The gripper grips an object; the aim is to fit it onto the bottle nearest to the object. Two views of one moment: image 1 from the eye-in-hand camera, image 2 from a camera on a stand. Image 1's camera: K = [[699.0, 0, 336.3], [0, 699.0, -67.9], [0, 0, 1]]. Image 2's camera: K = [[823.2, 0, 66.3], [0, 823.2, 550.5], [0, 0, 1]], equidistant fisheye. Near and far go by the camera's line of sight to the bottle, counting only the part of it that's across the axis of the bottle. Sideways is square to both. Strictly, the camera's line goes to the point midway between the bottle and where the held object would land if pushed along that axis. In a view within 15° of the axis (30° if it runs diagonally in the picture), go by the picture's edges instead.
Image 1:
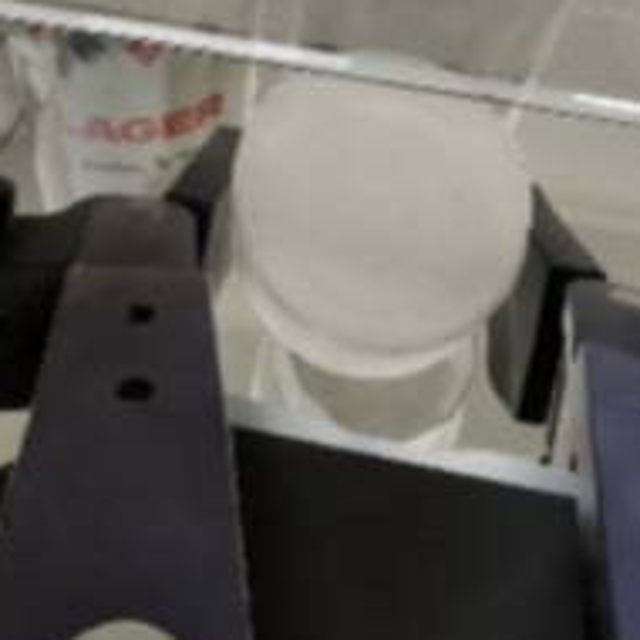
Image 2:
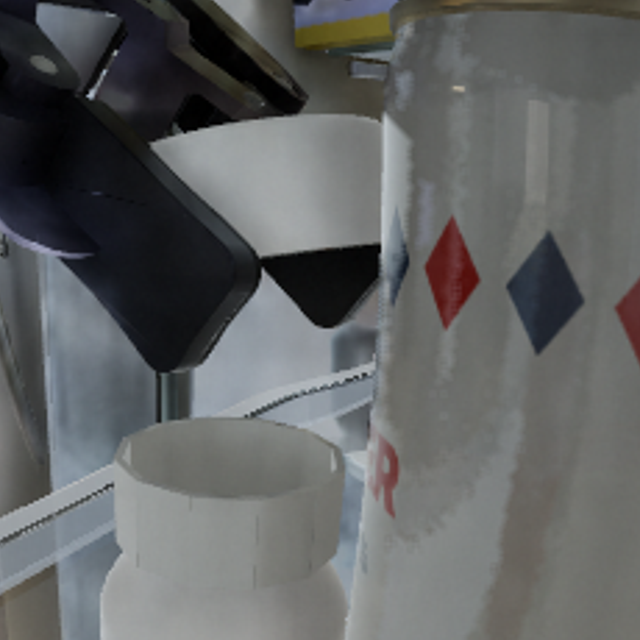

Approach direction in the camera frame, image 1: [-0.15, 0.78, 0.61]

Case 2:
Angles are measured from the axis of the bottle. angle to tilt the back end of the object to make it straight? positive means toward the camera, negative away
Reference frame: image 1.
-12.7°

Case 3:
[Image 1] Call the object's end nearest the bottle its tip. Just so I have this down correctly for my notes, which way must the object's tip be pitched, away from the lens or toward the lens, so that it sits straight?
Toward
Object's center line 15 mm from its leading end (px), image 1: [380, 188]
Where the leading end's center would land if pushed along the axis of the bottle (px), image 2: [263, 439]
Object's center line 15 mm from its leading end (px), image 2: [252, 164]
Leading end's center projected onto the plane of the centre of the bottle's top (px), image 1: [340, 306]
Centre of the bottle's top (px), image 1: [382, 322]
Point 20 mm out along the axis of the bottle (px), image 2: [233, 331]
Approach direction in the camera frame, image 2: [0.05, 0.88, 0.47]
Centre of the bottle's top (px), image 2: [230, 451]
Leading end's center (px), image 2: [269, 256]
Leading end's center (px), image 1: [368, 220]

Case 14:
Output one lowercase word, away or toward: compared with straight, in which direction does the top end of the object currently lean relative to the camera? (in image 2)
away

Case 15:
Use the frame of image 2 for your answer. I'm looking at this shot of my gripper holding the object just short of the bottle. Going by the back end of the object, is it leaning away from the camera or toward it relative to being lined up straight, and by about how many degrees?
Away from the camera, 8.1°

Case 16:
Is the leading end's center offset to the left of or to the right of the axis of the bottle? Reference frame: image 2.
Right

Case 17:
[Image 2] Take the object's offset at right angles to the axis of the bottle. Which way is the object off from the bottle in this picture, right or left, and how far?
Right, 5.5 mm
